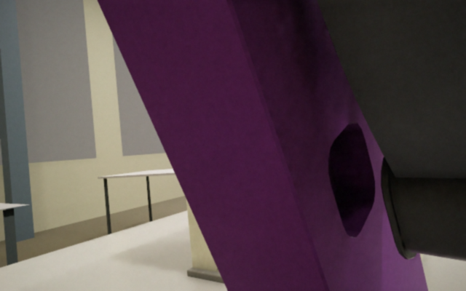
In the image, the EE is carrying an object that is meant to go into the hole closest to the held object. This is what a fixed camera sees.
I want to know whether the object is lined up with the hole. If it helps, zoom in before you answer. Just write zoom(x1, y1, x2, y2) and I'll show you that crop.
zoom(196, 21, 466, 291)
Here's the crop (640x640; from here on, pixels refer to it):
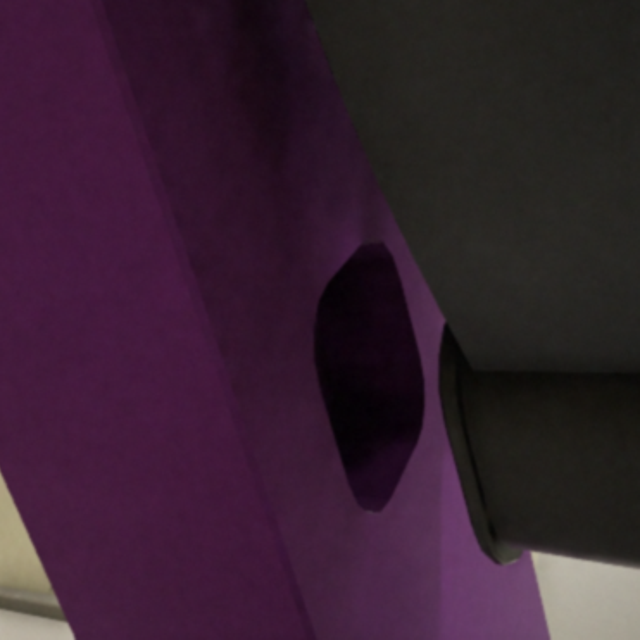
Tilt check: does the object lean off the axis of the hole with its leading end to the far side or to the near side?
Far side
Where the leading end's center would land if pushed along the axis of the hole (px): [368, 397]
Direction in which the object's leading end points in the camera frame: [-0.69, 0.06, 0.72]
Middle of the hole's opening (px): [376, 370]
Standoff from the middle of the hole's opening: 12 mm
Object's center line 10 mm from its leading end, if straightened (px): [608, 400]
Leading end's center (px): [488, 398]
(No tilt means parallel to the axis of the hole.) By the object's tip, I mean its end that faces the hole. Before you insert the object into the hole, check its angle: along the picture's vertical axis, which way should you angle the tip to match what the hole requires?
Down
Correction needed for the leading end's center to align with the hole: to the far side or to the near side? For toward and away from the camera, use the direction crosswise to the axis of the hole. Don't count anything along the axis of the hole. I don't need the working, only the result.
Far side
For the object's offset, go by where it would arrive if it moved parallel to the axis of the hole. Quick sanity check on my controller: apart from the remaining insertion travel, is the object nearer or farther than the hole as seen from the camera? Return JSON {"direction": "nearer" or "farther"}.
{"direction": "nearer"}
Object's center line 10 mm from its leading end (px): [607, 403]
